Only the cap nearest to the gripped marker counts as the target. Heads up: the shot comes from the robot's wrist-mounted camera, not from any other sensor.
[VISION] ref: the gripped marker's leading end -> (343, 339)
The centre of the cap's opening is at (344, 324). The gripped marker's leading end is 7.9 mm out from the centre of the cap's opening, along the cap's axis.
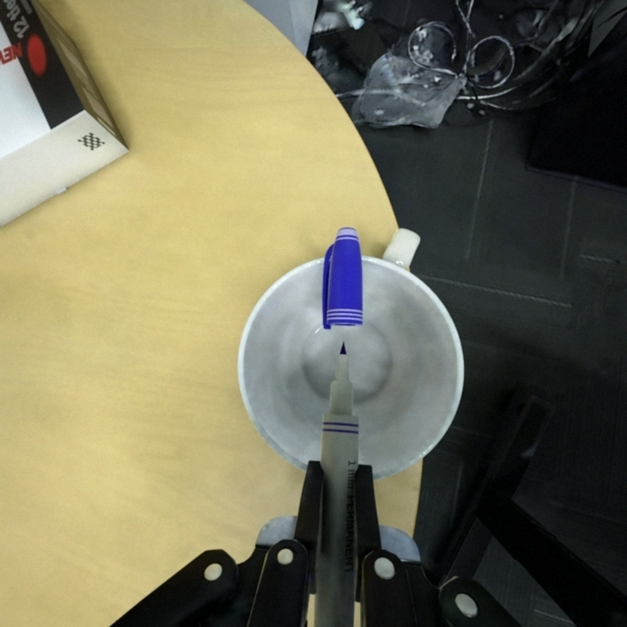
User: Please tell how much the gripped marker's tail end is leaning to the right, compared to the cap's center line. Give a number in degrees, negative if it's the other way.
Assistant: 0
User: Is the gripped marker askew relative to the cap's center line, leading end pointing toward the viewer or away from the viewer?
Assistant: away
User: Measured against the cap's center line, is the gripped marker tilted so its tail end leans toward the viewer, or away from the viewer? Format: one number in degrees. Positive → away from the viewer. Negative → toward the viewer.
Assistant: -16
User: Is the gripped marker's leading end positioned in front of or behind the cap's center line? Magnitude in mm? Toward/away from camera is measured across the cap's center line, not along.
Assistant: Can't tell exactly from this view: somewhere between 27.0 mm in front and 3.0 mm in front. I'd look again from closer, or from another side.
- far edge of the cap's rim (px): (344, 325)
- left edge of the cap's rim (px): (333, 324)
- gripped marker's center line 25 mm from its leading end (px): (341, 392)
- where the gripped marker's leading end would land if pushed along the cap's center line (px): (344, 323)
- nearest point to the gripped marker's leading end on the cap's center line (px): (344, 340)
